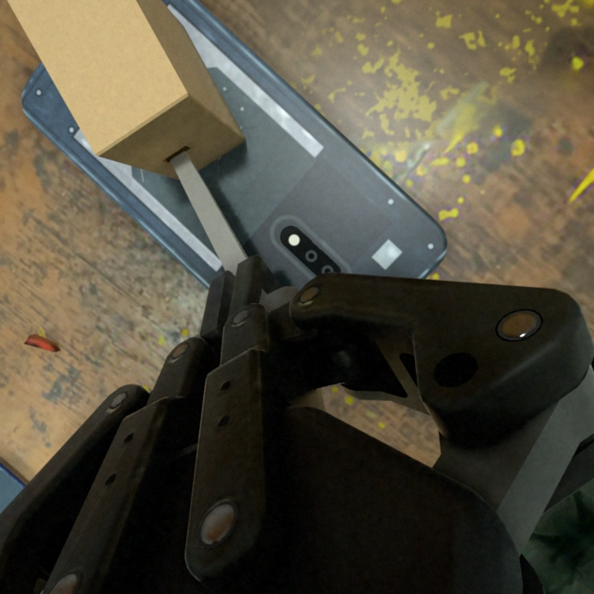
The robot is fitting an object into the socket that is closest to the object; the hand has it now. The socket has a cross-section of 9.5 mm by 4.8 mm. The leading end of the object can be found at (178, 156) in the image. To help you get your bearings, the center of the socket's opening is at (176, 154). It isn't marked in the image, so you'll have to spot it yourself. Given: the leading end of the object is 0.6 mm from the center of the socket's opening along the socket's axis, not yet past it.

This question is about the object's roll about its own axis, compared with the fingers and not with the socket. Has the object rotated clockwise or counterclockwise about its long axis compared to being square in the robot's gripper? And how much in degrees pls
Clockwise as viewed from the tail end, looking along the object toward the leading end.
Clockwise, 3°
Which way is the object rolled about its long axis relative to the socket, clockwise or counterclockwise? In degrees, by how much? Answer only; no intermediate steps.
Clockwise, 1°
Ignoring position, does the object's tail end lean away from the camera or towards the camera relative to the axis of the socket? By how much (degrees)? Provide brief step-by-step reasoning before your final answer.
If it were straight, the object would be seen about 72° from end-on
It's seen about 67° from end-on
Its tail end leans 72 - 67 = 5° towards the camera, so its leading end points away from the camera
=> Towards, 5°
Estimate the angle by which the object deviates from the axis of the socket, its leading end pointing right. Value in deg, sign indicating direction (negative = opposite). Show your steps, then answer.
Leading end at (178, 156)
30 mm back along its center line: (221, 235)
If it were straight, that would be at (223, 236)
The difference has a component of 1.1 px left
At about 3.03 px/mm, that's 1.1 / 3.03 = 0.4 mm
Its tail end leans asin(0.4 / 30) = 1° that way, so its leading end points right
=> 1
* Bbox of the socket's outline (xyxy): [161, 145, 190, 163]
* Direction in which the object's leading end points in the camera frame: [-0.48, -0.88, 0.05]
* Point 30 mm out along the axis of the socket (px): (221, 234)
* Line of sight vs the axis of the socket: 72°
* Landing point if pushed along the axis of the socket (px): (177, 154)
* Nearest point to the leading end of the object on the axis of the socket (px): (177, 156)
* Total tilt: 5°
